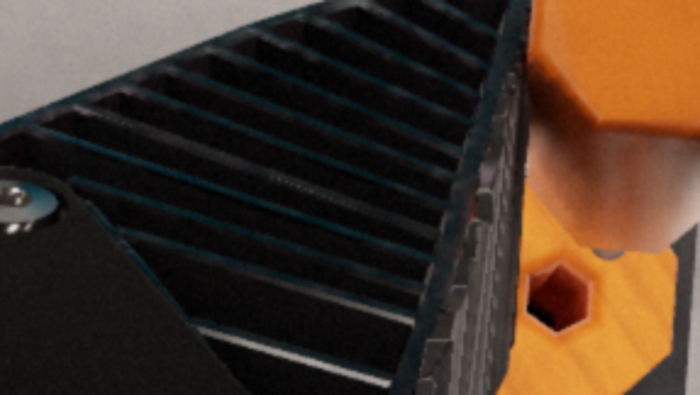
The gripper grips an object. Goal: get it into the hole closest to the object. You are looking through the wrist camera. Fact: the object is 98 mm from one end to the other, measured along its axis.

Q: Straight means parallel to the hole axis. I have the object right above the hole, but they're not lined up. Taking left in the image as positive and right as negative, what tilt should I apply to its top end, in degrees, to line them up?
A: -4°

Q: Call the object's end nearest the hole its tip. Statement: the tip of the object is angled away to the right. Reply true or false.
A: true

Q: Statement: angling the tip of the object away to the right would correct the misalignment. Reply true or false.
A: false

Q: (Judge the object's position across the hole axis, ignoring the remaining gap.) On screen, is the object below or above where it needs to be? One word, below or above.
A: above

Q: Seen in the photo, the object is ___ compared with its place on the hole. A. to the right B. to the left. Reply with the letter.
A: A

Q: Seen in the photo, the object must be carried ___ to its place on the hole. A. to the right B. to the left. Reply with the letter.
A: B

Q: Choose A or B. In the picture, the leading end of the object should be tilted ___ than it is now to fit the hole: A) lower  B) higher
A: B

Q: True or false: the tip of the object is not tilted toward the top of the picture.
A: True

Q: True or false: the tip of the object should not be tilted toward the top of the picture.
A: False
